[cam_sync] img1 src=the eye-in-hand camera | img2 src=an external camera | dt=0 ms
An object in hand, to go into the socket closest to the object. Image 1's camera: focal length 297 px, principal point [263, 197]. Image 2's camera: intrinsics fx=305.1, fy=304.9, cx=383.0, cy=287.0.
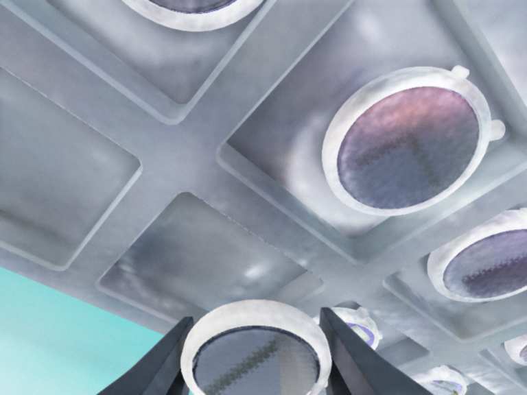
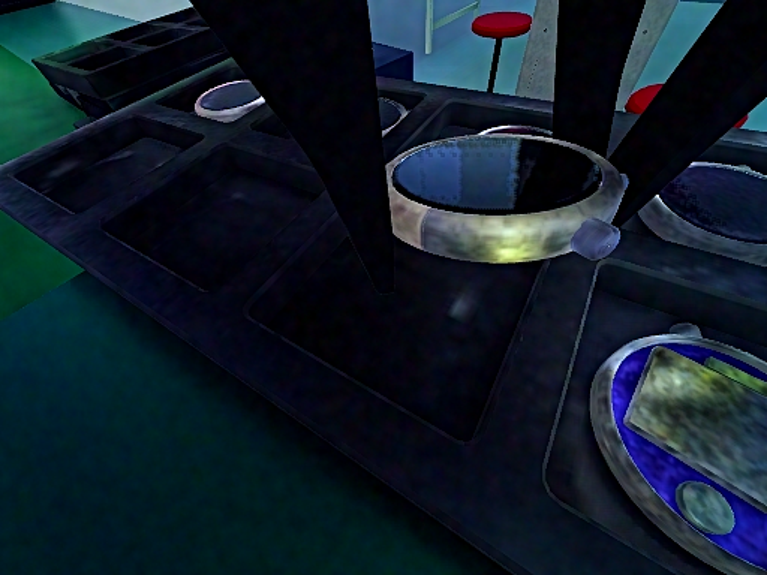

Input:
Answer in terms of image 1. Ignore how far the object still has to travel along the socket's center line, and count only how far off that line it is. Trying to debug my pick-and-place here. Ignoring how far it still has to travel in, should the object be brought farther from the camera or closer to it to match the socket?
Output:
Closer
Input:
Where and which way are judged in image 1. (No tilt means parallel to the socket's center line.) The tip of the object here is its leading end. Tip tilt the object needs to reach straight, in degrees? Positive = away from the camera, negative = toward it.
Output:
-12°
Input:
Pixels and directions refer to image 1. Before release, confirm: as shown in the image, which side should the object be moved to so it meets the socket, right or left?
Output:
Left
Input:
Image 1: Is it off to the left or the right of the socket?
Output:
right
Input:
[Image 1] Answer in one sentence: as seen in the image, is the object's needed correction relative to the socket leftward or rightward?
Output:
Its needed correction is leftward.
